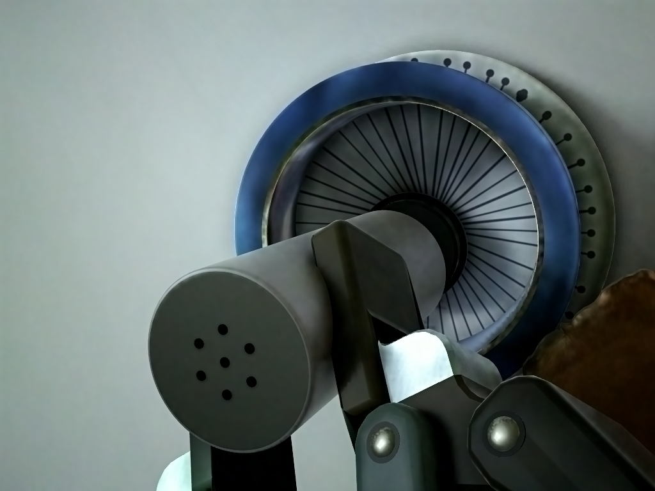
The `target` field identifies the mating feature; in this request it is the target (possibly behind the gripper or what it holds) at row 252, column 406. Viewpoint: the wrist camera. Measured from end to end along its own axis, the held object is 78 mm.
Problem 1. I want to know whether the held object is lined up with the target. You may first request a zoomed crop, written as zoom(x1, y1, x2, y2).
zoom(130, 101, 520, 491)
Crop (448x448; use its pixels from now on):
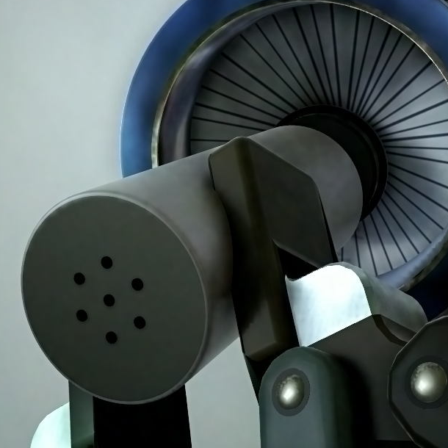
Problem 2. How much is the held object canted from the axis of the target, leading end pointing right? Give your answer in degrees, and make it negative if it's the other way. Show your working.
Leading end at (294, 194)
50 mm back along its center line: (196, 250)
If it were straight, that would be at (227, 252)
The difference has a component of 31.3 px left
At about 5.6 px/mm, that's 31.3 / 5.6 = 5.6 mm
Its tail end leans asin(5.6 / 50) = 6° that way, so its leading end points right
Answer: 6
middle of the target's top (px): (317, 173)
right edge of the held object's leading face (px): (362, 200)
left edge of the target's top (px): (260, 170)
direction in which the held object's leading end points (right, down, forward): [0.41, -0.16, 0.90]
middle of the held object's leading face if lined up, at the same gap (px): (294, 192)
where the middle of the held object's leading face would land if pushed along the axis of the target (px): (316, 175)
